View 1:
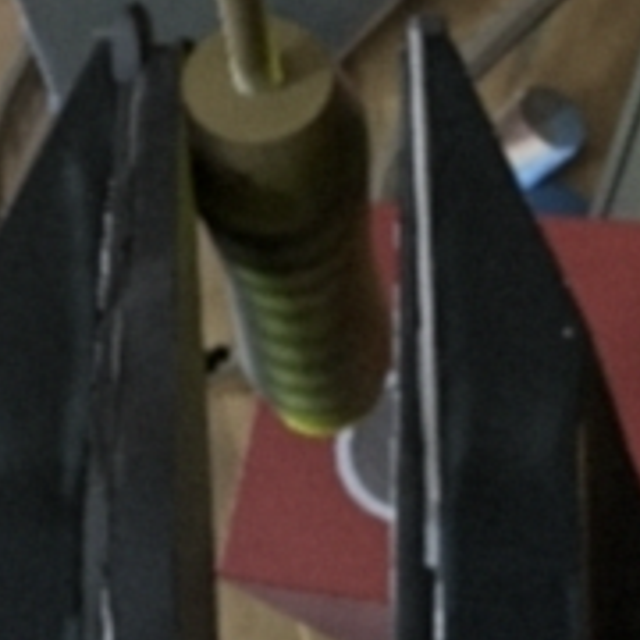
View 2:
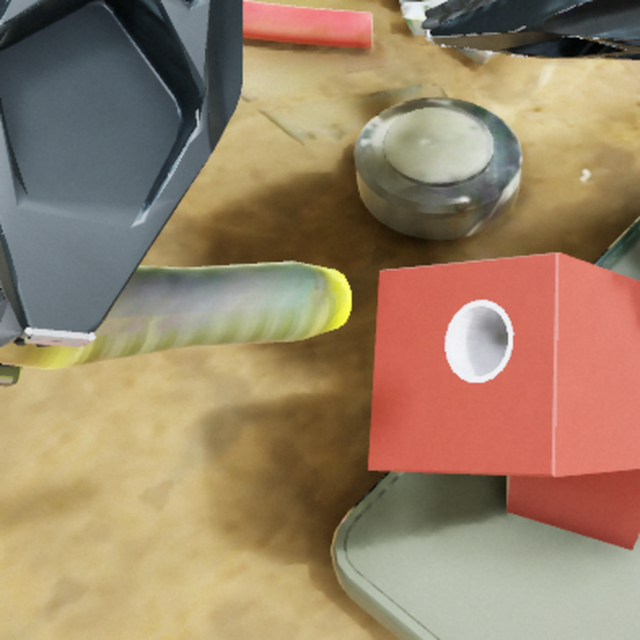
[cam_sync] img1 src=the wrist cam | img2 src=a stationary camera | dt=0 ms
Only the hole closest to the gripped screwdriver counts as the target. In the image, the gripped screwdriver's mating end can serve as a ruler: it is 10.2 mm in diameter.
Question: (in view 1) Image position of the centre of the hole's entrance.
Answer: (418, 444)
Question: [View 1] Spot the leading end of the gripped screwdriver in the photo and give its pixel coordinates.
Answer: (327, 382)
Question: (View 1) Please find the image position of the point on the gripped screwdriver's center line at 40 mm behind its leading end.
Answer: (258, 81)
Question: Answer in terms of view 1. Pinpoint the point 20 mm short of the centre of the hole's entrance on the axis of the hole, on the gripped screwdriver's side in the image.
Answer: (358, 383)
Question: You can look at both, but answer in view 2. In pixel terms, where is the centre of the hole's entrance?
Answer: (478, 341)
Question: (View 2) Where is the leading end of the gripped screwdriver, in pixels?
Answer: (332, 299)
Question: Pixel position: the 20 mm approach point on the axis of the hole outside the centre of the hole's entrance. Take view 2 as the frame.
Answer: (396, 328)
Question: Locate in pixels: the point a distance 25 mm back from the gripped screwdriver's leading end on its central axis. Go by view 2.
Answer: (142, 309)
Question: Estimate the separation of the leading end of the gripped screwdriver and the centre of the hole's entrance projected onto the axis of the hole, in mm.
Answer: 31 mm
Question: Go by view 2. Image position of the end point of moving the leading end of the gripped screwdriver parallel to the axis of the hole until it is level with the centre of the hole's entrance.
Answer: (472, 324)
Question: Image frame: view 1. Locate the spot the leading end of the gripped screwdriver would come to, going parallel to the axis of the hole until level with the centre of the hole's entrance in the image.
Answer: (428, 478)
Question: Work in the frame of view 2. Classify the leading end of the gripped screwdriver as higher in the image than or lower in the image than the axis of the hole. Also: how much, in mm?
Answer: higher, 3 mm
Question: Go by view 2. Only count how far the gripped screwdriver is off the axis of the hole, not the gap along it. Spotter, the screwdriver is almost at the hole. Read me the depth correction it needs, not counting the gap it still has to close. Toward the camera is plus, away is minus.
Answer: +2 mm
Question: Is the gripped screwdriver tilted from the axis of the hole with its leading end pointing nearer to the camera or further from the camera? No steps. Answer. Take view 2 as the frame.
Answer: nearer
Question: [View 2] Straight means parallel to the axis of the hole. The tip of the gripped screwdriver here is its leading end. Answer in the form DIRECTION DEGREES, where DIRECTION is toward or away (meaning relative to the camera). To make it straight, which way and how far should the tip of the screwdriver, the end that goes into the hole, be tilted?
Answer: away 6
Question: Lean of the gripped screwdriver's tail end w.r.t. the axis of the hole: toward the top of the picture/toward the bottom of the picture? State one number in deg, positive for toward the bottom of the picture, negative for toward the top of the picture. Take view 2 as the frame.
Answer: +11
